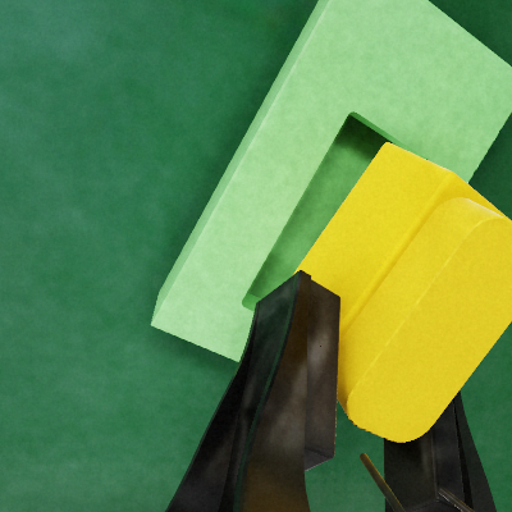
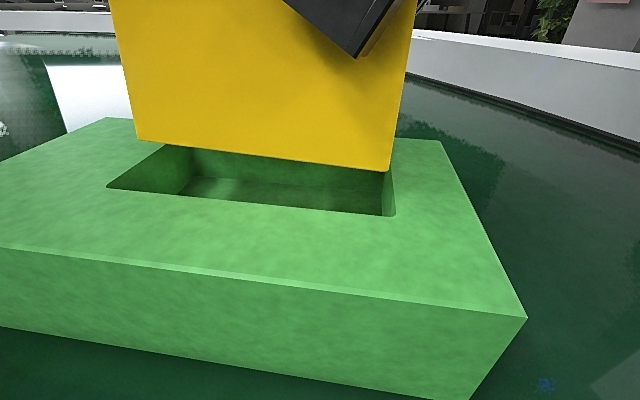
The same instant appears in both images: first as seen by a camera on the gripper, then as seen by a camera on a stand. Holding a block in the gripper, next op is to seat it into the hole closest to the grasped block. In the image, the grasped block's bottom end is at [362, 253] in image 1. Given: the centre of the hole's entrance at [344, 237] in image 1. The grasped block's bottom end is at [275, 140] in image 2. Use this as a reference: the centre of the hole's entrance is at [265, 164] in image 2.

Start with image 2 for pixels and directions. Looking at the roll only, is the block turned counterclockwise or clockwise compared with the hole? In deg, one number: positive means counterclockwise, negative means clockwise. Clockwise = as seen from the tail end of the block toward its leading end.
-4.6

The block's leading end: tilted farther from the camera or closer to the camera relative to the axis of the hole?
Closer

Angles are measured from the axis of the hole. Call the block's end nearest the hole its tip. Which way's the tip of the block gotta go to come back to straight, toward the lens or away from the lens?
Away

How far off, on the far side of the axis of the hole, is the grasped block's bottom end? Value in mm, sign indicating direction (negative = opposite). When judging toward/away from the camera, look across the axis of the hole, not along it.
5.7

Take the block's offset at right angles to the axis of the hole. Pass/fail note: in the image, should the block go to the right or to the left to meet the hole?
To the left

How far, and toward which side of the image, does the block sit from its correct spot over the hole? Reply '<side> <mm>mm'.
right 3.2mm

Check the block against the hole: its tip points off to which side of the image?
Left
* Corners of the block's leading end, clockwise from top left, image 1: [386, 139], [455, 196], [342, 353], [264, 315]
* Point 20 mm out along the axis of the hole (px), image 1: [359, 254]
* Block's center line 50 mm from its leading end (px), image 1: [439, 327]
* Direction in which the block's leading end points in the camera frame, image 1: [-0.39, -0.39, 0.83]
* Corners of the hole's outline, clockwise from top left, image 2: [102, 187], [184, 131], [388, 147], [396, 217]
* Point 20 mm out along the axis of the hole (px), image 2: [257, 88]
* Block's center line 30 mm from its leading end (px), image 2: [274, 15]
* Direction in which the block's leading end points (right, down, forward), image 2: [-0.06, 0.90, 0.43]
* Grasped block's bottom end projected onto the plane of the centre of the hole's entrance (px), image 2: [276, 154]
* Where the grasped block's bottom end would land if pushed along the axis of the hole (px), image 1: [359, 250]

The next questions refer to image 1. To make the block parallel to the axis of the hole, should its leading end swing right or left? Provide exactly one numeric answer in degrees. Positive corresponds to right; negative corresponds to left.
7.5

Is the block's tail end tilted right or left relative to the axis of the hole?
Right
